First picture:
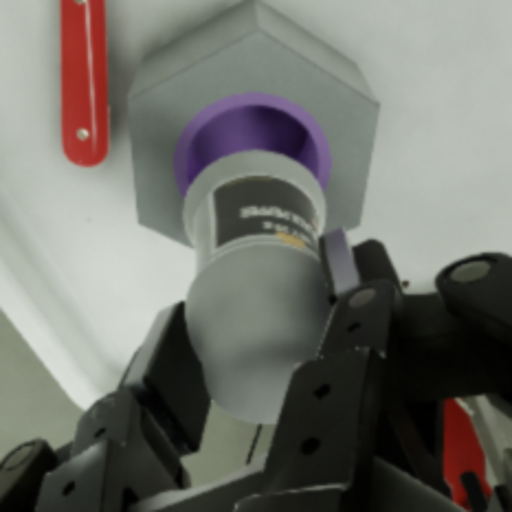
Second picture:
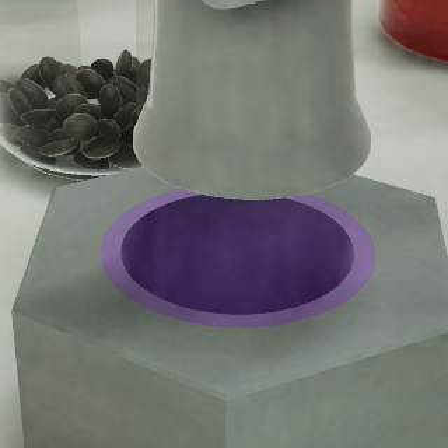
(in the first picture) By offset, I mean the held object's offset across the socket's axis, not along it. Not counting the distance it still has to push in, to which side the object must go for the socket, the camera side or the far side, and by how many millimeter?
To the camera side, 3.1 mm.
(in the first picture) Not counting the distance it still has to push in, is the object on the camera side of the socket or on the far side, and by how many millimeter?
On the far side, 3.1 mm.
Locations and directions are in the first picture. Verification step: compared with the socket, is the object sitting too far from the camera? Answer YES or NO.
YES
